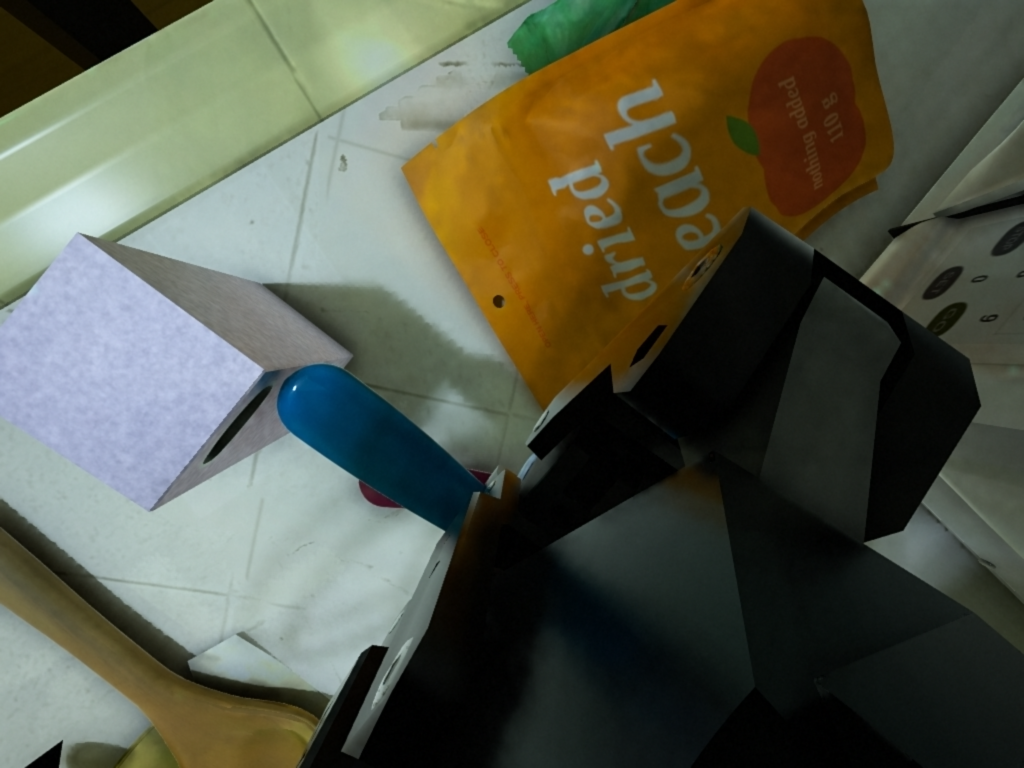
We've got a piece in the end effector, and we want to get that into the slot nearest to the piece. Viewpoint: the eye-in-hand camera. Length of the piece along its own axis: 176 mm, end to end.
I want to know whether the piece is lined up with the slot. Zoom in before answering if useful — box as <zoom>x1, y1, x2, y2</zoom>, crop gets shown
<zoom>120, 240, 570, 690</zoom>
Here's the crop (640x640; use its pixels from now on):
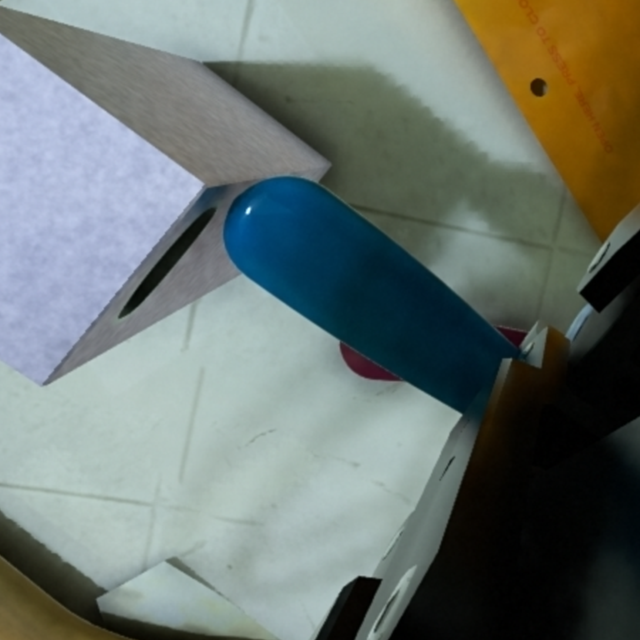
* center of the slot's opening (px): (167, 262)
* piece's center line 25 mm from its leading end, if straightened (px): (345, 277)
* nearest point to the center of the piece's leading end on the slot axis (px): (179, 270)
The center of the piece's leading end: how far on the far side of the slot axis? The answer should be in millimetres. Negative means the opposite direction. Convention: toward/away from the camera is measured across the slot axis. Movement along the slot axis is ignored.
-6.5
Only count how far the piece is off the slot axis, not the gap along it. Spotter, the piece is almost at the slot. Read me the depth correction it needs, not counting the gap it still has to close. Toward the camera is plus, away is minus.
-6.5 mm
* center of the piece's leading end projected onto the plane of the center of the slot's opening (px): (226, 189)
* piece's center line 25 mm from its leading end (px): (345, 277)
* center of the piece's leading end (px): (237, 197)
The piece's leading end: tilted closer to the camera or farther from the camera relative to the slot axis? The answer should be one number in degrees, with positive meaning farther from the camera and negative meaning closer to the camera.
-1.1
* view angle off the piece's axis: 79.2 degrees
